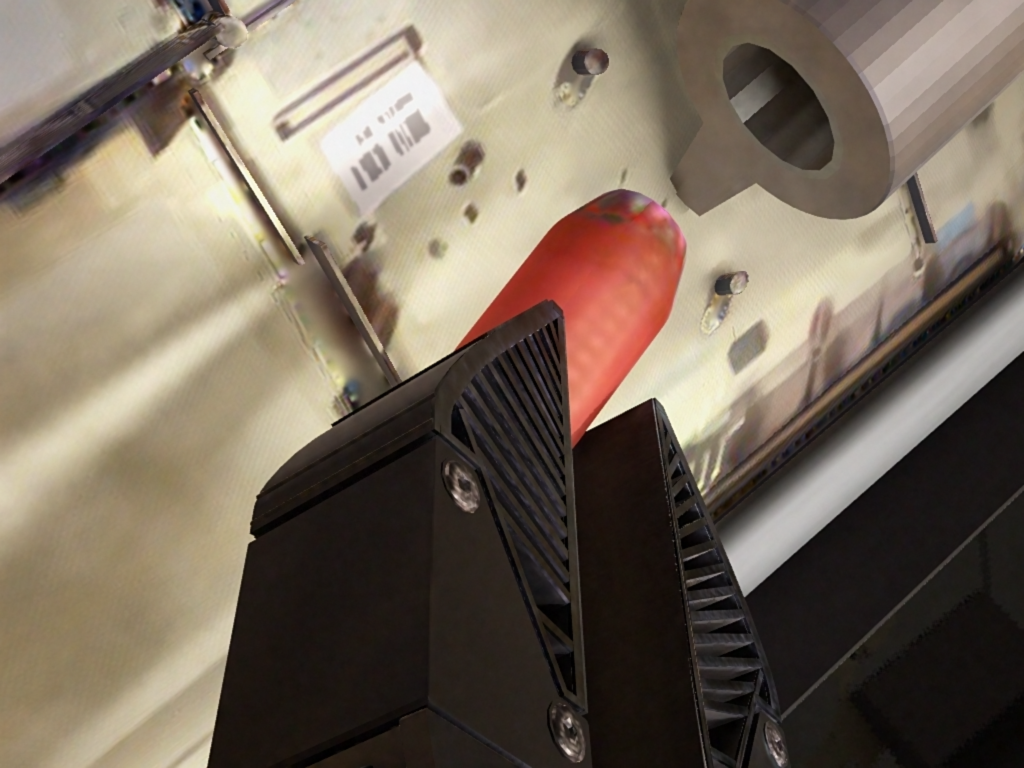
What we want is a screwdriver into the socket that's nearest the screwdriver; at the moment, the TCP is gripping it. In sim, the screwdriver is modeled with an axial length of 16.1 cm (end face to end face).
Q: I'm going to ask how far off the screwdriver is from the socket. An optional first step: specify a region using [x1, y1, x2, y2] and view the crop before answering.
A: [584, 0, 1024, 440]
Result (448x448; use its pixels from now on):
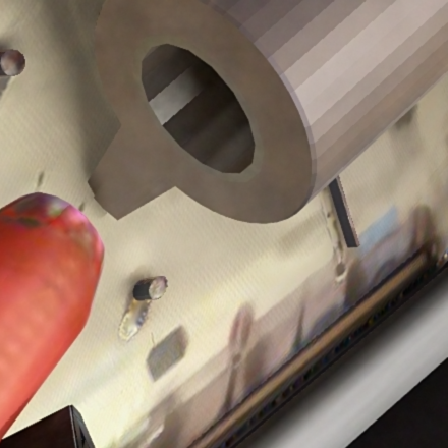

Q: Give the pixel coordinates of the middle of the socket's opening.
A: (196, 111)

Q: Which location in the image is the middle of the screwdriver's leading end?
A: (70, 218)

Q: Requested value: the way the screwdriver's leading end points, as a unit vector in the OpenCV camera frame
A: [0.60, -0.78, 0.17]

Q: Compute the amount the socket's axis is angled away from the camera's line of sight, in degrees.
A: 59

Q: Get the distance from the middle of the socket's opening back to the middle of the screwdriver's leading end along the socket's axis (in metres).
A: 0.031

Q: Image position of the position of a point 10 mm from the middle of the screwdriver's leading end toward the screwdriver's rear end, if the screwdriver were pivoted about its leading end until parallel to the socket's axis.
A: (24, 258)

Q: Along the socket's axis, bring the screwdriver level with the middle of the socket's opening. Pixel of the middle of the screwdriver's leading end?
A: (204, 102)

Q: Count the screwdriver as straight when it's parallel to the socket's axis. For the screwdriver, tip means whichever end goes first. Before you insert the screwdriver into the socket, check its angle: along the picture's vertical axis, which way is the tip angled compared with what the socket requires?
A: Up

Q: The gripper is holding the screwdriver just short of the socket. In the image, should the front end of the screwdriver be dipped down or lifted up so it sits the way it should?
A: down

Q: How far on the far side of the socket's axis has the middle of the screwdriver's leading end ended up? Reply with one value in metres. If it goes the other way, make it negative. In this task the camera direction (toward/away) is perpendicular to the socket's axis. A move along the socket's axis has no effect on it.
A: -0.004

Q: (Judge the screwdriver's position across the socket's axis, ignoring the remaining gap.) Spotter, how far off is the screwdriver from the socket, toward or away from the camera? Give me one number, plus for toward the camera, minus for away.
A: +4 mm

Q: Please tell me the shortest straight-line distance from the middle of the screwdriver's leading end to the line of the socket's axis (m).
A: 0.004
